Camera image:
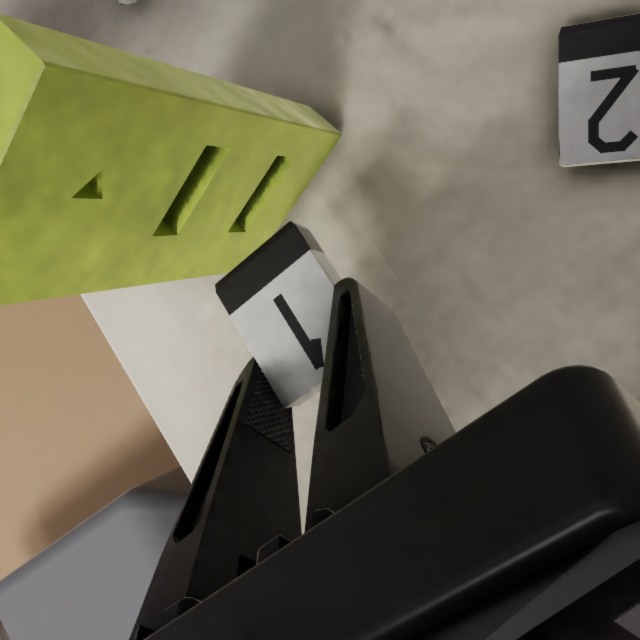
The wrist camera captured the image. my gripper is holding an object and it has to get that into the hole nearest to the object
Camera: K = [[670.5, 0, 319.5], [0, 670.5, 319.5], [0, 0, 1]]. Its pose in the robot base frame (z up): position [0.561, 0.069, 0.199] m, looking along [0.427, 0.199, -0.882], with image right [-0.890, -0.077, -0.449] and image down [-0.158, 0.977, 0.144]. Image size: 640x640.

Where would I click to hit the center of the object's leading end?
(258, 254)
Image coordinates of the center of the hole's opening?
(191, 192)
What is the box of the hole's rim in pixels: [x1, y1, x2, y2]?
[152, 145, 230, 236]
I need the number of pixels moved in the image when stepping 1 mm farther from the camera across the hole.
2.0
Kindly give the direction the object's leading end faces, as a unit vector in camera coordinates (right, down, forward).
[-0.52, -0.82, 0.26]
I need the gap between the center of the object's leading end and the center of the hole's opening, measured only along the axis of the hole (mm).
25.9 mm
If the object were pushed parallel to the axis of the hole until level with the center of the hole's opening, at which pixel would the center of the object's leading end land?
(188, 187)
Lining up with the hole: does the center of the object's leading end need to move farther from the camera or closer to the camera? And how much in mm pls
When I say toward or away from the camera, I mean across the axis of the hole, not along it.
farther, 3.0 mm
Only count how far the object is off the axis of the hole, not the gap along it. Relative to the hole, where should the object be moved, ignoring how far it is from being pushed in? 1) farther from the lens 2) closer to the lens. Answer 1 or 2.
1
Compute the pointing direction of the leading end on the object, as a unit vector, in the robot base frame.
[0.70, -0.70, -0.12]
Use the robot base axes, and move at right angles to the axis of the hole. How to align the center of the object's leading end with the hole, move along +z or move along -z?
-z
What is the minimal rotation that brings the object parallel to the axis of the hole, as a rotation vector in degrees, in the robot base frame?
[-4, -6, 11]
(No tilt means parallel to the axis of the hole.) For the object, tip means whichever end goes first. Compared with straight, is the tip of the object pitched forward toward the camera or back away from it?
The tip is pitched back away from the camera.
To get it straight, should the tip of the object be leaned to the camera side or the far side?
Lean it 2° to the camera side.
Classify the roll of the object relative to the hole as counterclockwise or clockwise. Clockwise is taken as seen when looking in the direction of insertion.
clockwise
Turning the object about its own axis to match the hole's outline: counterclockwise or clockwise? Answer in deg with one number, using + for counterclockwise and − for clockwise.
+9
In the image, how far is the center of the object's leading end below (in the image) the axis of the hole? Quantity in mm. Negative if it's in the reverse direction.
-0.5
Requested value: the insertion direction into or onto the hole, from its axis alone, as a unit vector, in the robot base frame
[0.83, -0.56, 0.00]
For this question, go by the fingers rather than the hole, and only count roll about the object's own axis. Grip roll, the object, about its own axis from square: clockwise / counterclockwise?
clockwise
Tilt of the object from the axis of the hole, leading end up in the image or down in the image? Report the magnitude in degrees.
up, 13 degrees
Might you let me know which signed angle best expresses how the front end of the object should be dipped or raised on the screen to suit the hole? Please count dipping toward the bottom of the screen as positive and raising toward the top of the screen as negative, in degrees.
+13°
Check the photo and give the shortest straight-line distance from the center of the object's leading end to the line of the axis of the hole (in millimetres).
3.0 mm
